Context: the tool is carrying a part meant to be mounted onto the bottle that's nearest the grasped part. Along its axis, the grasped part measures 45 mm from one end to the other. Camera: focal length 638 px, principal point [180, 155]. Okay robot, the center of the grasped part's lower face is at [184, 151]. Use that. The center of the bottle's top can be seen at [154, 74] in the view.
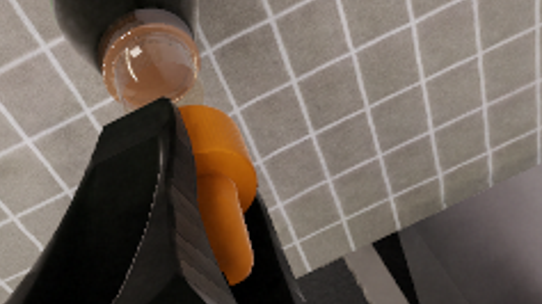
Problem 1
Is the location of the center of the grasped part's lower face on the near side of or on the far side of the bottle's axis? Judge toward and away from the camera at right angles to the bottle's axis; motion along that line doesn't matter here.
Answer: Far side
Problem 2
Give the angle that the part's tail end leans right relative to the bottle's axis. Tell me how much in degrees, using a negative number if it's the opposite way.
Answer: 0.5
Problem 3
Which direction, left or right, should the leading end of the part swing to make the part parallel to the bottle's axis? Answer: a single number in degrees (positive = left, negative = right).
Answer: -0.5
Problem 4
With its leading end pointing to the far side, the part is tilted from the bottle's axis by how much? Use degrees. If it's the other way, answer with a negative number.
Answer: -0.4
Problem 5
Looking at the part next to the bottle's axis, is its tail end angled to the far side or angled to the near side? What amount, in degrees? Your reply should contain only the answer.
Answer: Far side, 0.4°
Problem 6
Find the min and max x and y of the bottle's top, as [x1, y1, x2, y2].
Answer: [113, 37, 193, 108]
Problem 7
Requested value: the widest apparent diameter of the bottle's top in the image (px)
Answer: 83 px
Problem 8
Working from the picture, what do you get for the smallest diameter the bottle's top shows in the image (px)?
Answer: 70 px
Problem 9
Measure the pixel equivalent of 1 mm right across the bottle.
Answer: 3.2
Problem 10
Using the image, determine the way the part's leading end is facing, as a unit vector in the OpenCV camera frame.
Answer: [-0.24, -0.62, 0.75]
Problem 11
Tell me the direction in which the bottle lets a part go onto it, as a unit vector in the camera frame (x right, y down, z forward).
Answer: [-0.23, -0.62, 0.75]
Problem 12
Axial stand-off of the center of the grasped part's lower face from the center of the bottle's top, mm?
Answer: 38 mm
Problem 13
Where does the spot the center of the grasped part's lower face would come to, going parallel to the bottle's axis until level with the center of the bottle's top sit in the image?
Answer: [156, 78]
